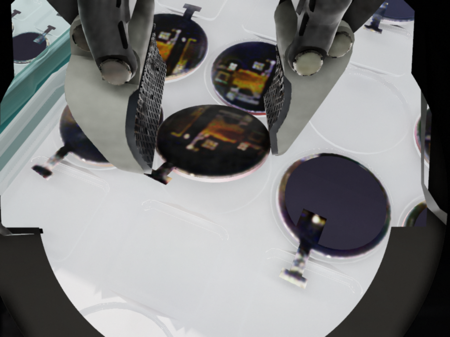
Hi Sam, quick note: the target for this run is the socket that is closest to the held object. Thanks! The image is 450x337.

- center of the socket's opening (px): [213, 160]
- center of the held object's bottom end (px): [213, 142]
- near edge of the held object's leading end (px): [213, 183]
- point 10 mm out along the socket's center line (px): [213, 147]
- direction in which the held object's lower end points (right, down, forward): [-0.04, 0.72, 0.69]
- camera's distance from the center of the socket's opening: 14.8 cm
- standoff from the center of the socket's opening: 9.1 mm
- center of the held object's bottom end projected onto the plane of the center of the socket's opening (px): [213, 153]

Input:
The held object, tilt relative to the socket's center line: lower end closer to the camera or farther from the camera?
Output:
closer

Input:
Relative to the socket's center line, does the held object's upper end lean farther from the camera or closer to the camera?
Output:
farther

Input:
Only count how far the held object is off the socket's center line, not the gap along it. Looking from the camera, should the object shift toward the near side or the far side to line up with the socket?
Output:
Near side

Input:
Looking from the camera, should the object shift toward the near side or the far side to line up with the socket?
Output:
Near side
